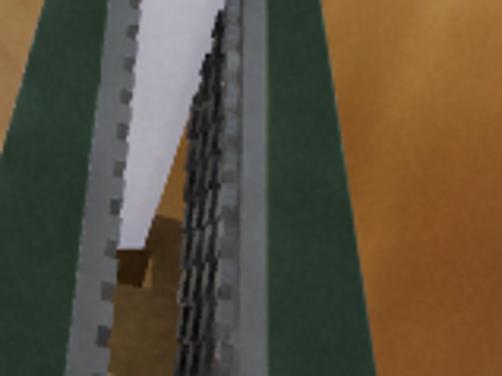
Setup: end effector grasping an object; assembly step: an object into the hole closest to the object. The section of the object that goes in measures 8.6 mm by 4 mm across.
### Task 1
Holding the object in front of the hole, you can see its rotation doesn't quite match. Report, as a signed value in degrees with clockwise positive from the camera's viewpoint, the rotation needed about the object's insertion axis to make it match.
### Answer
+14 degrees

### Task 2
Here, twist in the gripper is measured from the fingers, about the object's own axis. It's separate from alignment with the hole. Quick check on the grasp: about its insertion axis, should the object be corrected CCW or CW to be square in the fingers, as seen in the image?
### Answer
CW

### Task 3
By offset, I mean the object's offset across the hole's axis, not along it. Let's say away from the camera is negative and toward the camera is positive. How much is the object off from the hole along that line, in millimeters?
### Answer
-2.5 mm

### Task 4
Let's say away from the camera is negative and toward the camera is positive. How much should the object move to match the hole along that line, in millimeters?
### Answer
+2.5 mm
